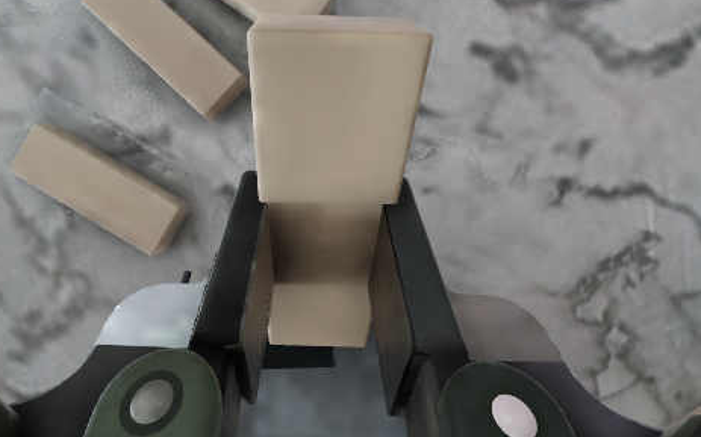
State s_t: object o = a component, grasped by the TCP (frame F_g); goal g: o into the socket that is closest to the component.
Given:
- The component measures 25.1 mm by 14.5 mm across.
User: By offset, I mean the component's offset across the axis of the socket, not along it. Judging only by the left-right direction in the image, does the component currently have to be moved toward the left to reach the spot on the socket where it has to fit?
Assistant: Yes
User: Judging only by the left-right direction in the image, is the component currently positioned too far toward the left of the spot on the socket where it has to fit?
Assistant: No
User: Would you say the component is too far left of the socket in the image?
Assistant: No
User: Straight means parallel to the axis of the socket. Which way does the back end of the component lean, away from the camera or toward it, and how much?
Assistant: Toward the camera, 4 degrees.
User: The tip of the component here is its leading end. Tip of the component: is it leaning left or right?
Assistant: Left.
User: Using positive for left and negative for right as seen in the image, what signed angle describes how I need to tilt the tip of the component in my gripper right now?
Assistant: -4°
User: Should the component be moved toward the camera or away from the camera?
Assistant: away from the camera
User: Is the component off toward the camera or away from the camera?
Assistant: toward the camera
